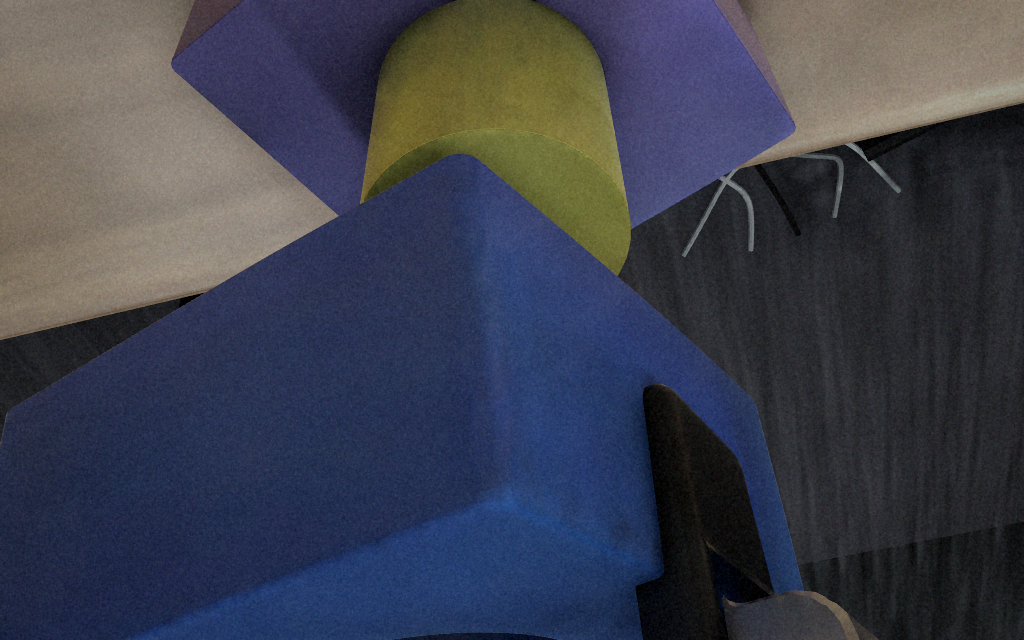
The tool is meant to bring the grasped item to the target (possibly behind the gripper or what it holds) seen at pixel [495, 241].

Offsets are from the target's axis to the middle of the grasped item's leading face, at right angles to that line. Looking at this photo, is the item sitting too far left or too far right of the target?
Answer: It's sitting too far left.

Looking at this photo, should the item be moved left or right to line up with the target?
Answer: It should be moved right.

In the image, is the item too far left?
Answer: Yes

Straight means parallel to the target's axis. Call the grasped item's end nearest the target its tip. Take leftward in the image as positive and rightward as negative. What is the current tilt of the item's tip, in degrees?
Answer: 4°

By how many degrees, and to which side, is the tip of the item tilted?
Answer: 4° to the left

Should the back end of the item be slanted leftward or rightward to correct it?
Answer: It should be slanted leftward.

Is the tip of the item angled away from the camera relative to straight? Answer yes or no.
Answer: no

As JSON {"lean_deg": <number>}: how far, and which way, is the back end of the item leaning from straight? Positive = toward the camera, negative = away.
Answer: {"lean_deg": -12}

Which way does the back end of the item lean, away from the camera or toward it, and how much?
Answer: Away from the camera, 12 degrees.

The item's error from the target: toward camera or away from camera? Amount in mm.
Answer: Away from camera, 16.8 mm.

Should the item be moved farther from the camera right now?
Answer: No
